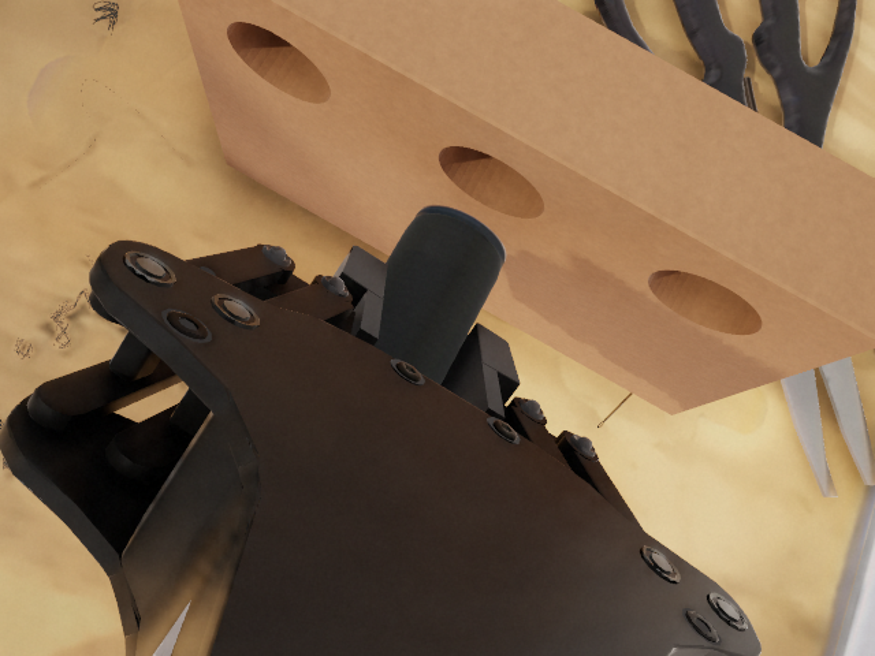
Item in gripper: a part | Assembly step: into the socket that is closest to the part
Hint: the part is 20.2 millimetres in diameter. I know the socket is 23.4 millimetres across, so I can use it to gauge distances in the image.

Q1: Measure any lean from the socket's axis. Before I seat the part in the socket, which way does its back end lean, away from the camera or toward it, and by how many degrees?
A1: Toward the camera, by 7.6 degrees.
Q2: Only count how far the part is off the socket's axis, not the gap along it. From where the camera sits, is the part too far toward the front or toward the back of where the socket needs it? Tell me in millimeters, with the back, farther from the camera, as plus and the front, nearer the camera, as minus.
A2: +2.3 mm
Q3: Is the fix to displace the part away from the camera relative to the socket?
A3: No
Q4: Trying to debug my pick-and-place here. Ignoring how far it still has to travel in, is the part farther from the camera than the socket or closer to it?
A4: Farther
